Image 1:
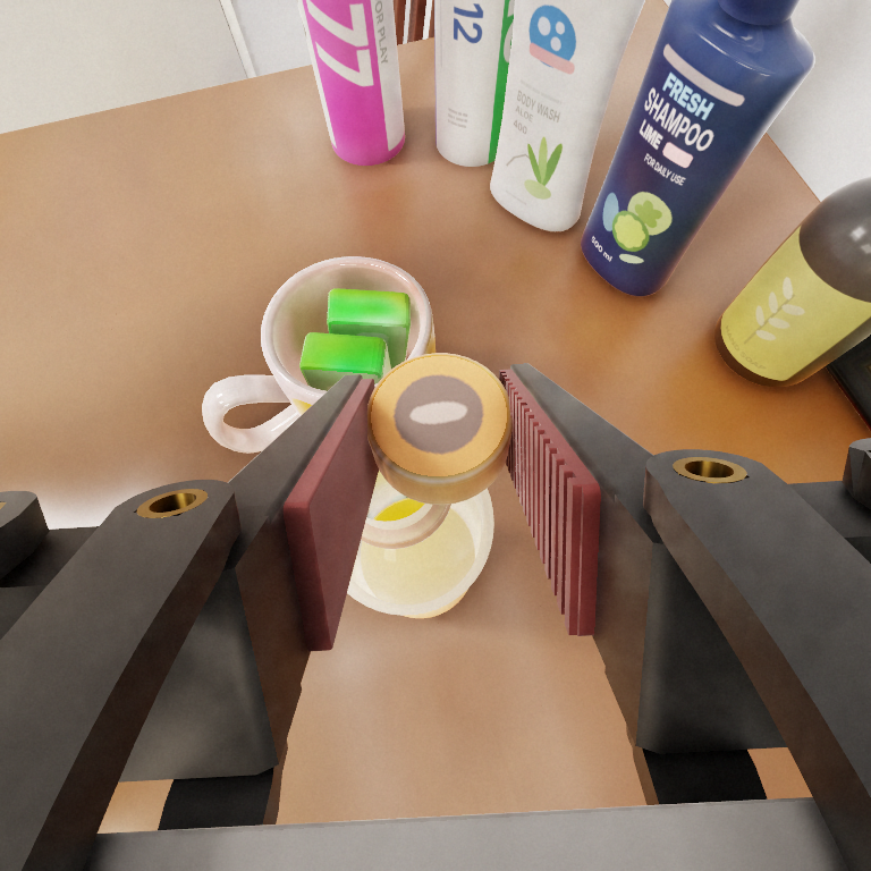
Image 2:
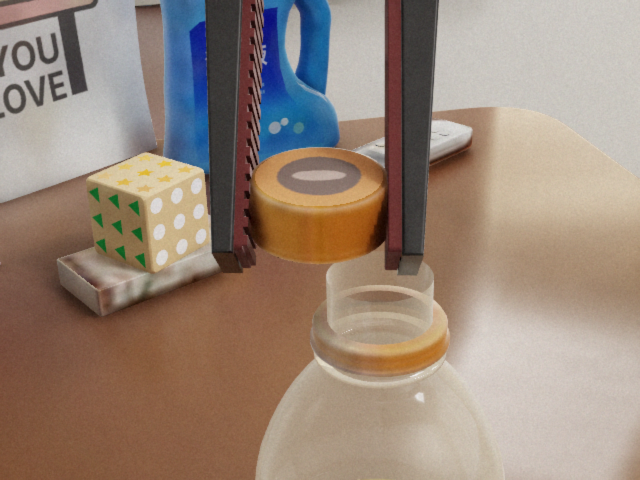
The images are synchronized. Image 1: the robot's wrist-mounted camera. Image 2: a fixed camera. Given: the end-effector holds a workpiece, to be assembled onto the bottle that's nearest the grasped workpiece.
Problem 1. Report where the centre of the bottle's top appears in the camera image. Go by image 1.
[392, 483]

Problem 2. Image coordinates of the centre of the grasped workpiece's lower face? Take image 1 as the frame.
[440, 439]

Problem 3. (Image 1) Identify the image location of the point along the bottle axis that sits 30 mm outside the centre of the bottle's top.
[379, 448]

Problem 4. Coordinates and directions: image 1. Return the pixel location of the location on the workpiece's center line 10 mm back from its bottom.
[439, 420]

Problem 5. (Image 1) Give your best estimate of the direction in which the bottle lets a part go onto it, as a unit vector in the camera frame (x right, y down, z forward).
[0.02, 0.36, 0.93]

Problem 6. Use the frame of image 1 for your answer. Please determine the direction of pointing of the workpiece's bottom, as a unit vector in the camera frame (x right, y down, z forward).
[0.04, 0.43, 0.90]

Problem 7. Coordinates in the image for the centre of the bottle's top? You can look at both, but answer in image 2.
[379, 316]

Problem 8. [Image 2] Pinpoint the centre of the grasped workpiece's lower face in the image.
[319, 227]

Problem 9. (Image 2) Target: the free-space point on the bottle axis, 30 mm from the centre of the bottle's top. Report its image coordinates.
[380, 205]

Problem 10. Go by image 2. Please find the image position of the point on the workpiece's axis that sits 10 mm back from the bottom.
[319, 189]

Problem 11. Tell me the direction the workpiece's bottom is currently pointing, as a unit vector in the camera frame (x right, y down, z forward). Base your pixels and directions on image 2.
[0.01, 0.86, 0.51]

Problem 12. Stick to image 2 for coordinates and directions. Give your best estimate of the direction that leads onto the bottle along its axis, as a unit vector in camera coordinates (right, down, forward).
[0.02, 0.90, 0.44]

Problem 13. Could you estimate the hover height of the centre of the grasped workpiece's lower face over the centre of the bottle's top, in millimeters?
25.8

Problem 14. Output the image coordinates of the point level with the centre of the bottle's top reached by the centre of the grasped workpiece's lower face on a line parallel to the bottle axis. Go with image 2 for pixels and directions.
[322, 322]

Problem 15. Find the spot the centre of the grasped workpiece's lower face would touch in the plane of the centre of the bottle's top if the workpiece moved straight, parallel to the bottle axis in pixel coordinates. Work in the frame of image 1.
[441, 471]

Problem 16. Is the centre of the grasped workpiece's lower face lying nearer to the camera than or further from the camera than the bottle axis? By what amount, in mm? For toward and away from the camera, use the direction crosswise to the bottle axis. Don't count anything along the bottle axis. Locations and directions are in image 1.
0.9 mm further

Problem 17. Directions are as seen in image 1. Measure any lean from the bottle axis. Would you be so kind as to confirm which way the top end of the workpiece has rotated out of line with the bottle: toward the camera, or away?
Away

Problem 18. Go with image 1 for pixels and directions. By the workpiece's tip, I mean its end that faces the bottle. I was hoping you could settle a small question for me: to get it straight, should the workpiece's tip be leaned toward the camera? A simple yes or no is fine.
No

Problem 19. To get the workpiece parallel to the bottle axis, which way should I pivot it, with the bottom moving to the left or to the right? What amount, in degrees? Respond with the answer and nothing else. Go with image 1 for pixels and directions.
1° left

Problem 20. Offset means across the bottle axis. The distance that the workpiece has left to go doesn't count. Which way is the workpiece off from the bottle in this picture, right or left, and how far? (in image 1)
Right, 14.5 mm

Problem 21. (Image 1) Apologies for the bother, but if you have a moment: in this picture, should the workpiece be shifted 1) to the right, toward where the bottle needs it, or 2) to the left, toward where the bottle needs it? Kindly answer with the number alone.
2
